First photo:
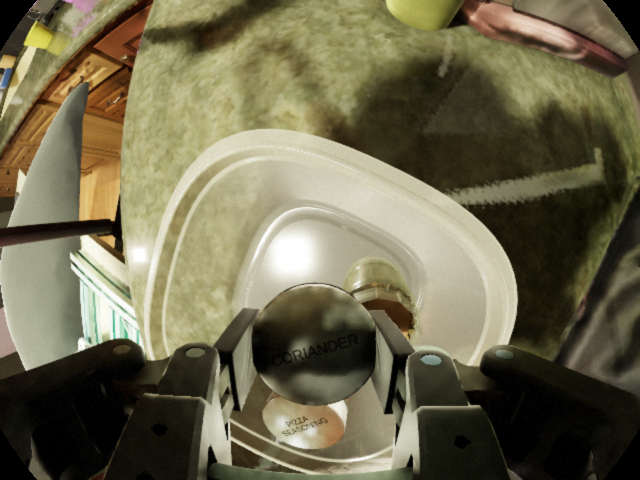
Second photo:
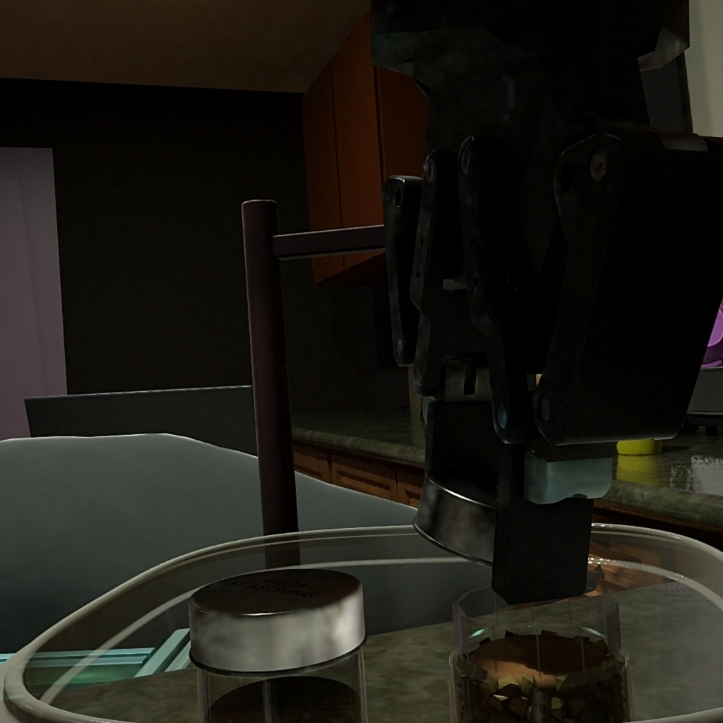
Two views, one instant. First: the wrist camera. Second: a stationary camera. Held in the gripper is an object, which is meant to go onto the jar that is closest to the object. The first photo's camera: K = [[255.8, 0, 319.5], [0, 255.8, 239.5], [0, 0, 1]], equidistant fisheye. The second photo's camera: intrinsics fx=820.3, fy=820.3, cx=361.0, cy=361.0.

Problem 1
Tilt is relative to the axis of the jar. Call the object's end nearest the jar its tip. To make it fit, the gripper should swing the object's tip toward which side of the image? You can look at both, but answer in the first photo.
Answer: Right
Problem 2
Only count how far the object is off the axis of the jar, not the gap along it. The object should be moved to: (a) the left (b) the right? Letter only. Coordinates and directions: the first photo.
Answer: b
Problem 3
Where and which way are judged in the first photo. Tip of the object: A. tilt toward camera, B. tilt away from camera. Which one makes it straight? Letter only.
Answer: A
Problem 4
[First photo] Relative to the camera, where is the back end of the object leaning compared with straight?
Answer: Toward the camera
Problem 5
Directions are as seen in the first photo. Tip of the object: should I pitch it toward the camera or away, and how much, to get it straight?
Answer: Toward, 15°
